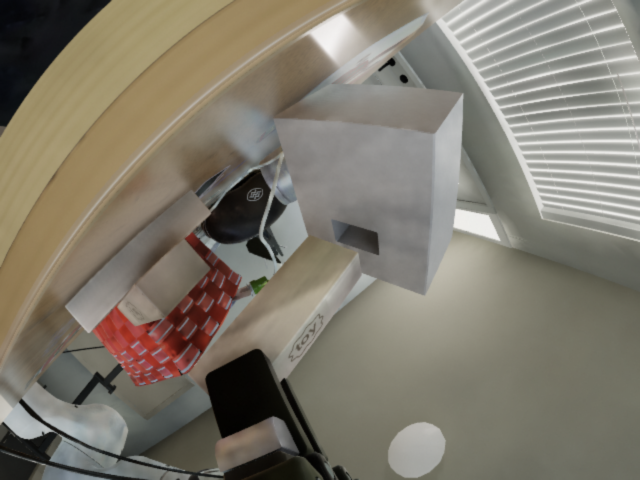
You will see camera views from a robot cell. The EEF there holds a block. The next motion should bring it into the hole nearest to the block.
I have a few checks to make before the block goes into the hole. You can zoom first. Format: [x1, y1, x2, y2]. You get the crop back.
[200, 140, 410, 350]
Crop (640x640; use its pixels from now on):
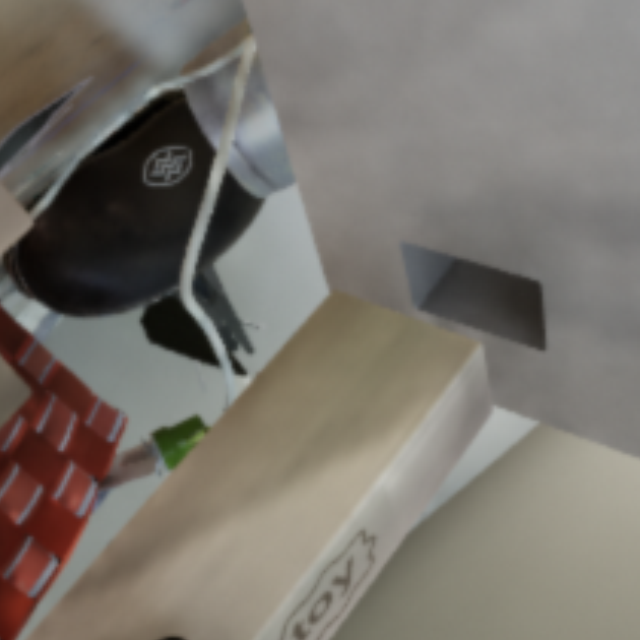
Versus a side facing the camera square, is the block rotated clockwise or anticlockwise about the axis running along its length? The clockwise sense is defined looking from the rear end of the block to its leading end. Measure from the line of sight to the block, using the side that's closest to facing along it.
Anticlockwise
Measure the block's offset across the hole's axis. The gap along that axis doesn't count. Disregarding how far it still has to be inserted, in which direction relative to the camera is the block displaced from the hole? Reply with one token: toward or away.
toward
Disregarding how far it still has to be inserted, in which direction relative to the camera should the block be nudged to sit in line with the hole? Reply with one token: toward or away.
away
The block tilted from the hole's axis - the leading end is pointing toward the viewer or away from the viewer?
Toward
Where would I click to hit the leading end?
[414, 348]
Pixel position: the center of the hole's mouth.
[473, 296]
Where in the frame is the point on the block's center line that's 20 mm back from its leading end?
[330, 454]
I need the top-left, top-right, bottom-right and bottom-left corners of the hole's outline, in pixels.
[398, 240], [541, 282], [547, 352], [414, 308]
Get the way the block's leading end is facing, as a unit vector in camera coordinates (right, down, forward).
[0.56, -0.66, 0.50]
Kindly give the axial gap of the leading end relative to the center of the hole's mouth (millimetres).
19.9
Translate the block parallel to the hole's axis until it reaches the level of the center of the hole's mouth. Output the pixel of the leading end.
[483, 259]
